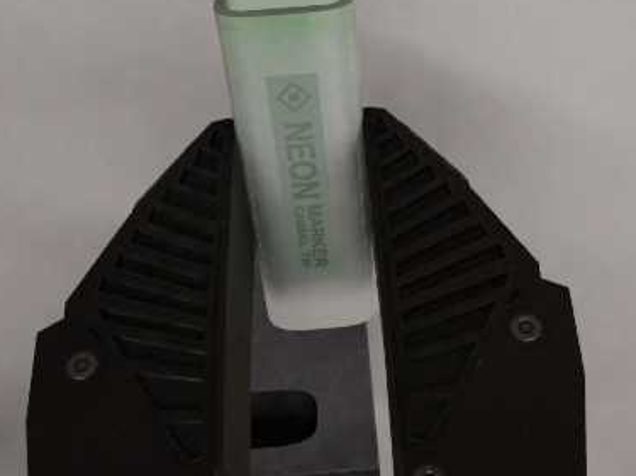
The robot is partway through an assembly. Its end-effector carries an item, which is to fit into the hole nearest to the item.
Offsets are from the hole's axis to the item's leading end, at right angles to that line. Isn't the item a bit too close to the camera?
No
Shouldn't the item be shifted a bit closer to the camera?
Yes
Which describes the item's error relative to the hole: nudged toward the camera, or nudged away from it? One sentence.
It's nudged away from the camera.
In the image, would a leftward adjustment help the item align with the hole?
Yes
